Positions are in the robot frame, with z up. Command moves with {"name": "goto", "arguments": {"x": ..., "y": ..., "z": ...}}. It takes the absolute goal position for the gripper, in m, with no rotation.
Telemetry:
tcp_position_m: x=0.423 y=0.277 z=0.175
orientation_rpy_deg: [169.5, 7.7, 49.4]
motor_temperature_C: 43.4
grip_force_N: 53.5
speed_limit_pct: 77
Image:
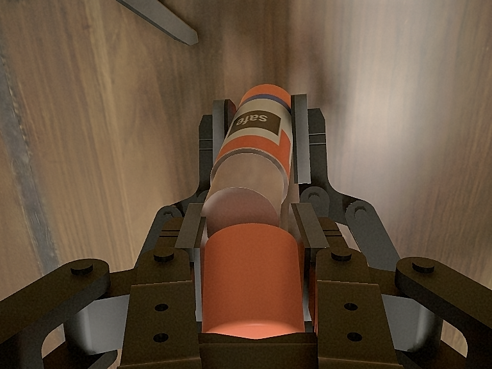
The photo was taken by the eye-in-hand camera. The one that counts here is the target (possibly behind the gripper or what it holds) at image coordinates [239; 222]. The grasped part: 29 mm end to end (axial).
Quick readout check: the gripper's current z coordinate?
0.175 m
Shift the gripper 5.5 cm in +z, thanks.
{"name": "goto", "arguments": {"x": 0.423, "y": 0.277, "z": 0.230}}
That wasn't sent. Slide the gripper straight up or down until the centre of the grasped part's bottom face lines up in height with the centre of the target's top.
{"name": "goto", "arguments": {"x": 0.423, "y": 0.277, "z": 0.169}}
